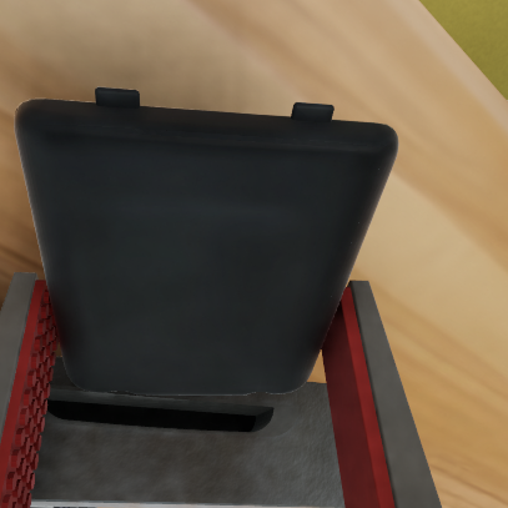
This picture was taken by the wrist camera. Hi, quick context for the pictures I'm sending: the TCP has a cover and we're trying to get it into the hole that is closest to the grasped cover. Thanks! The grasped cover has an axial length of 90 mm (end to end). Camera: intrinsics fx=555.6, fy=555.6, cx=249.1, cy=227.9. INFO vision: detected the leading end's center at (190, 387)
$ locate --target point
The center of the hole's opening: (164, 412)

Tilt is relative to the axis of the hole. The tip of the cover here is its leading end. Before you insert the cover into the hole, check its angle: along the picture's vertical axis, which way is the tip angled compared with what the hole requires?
Down
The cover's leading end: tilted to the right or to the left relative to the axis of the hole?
right
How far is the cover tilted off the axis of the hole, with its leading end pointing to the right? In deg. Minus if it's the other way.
14
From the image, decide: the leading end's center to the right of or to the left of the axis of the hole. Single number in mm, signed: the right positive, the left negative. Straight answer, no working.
4.6
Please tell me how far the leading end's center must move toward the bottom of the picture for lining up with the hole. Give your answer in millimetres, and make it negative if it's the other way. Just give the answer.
5.4
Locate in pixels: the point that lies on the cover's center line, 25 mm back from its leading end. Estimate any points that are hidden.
(195, 335)
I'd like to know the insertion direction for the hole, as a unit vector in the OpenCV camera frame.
[-0.36, 0.46, 0.81]
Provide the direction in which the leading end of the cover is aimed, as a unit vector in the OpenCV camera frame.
[-0.12, 0.70, 0.71]
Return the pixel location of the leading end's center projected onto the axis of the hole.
(172, 406)
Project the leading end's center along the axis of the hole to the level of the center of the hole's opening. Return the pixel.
(181, 394)
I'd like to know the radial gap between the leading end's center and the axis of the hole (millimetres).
7.0
